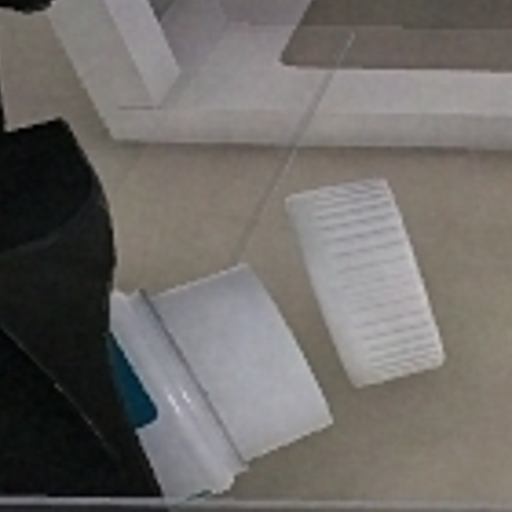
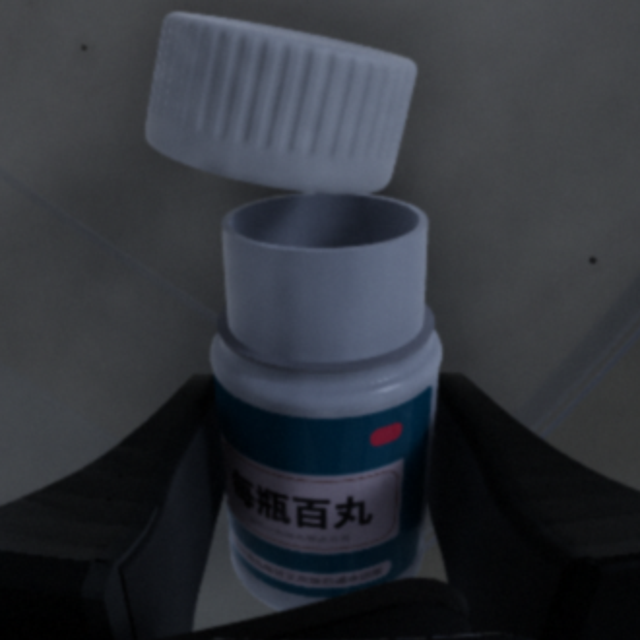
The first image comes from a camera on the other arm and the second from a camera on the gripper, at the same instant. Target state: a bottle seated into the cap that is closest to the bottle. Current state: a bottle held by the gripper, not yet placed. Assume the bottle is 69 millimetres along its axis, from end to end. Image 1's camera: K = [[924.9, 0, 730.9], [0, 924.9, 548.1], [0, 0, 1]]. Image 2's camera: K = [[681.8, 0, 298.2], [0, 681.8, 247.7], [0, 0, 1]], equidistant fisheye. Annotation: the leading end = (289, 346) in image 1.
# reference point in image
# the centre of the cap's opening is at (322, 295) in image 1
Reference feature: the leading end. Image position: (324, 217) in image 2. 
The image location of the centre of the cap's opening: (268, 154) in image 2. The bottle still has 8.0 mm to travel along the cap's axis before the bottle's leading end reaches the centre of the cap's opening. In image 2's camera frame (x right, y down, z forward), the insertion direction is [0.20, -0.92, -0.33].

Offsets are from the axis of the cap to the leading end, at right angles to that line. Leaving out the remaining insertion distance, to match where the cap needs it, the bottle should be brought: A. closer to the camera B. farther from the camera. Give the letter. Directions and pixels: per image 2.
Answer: A
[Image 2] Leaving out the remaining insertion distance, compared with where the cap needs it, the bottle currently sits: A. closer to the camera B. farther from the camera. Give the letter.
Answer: B
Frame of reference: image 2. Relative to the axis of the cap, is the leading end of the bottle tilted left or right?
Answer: left
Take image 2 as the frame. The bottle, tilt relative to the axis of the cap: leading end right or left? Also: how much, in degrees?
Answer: 13.1° left
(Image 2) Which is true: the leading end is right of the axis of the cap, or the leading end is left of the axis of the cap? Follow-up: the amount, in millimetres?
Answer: 10.1 mm right
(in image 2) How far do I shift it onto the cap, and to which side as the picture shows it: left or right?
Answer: 10.1 mm to the left
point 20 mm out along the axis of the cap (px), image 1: (210, 321)
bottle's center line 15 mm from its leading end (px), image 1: (206, 379)
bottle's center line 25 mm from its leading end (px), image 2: (326, 364)
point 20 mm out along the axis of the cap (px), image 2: (243, 280)
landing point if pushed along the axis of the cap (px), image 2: (336, 166)
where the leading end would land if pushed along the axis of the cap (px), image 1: (334, 335)
